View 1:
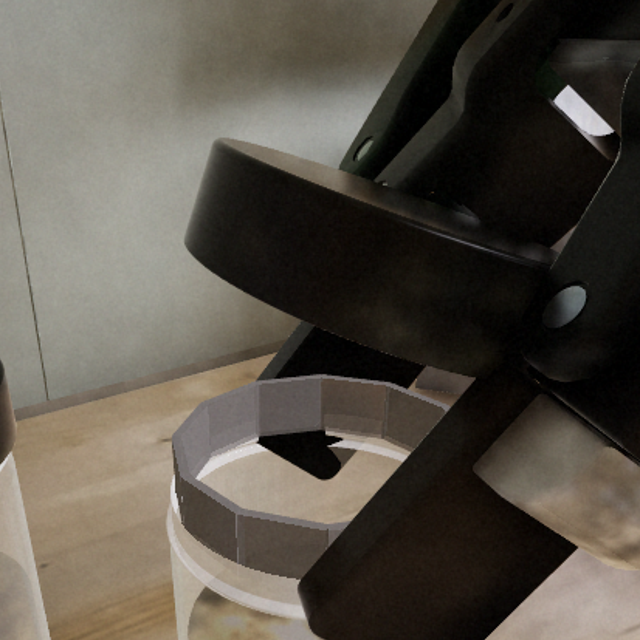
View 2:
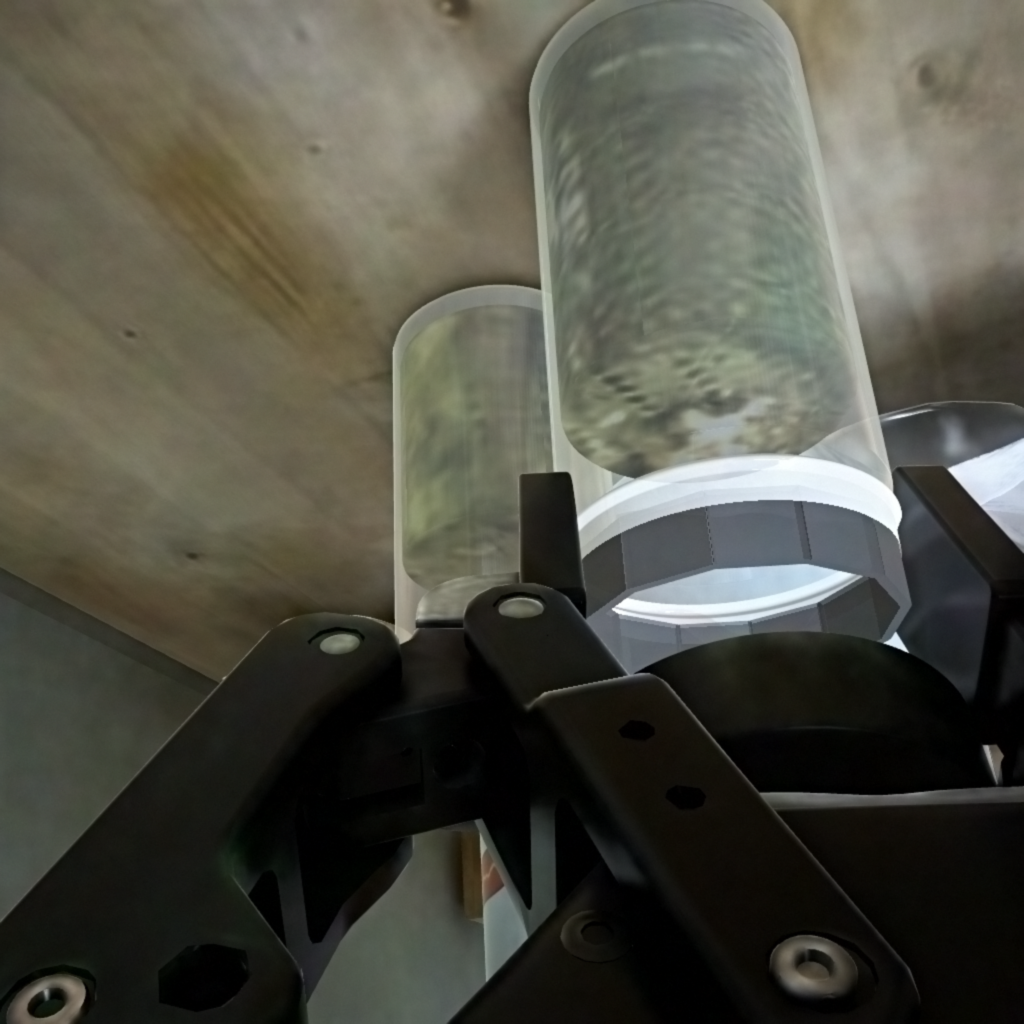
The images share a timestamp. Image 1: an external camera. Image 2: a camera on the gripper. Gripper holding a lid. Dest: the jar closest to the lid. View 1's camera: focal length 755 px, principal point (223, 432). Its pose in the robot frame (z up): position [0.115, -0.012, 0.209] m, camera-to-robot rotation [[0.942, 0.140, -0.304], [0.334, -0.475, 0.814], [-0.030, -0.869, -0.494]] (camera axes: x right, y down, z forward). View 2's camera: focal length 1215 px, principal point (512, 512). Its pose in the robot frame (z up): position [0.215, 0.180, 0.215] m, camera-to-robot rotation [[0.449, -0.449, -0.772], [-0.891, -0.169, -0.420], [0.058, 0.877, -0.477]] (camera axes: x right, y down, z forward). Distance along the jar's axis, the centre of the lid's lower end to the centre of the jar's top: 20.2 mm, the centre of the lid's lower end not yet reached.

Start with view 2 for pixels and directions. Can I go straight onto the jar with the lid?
No. Swing the lid's rear end 2 degrees to the left and 20 degrees away from the viewer, pivoting on its leading end. Shift the lid 5.1 mm away from the viewer. Then push it straight on.
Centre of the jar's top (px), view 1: (324, 436)
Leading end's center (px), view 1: (365, 299)
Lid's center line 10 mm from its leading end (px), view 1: (394, 226)
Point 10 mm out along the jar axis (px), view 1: (327, 374)
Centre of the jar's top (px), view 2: (739, 633)
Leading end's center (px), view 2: (763, 770)
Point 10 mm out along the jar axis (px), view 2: (750, 704)
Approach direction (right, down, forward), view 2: [-0.06, -0.88, 0.48]
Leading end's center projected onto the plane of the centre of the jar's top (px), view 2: (738, 618)
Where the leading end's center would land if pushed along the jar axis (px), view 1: (356, 430)
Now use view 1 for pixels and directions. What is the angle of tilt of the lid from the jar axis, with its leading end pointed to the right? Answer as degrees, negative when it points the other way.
-18
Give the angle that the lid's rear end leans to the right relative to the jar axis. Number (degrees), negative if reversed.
+18
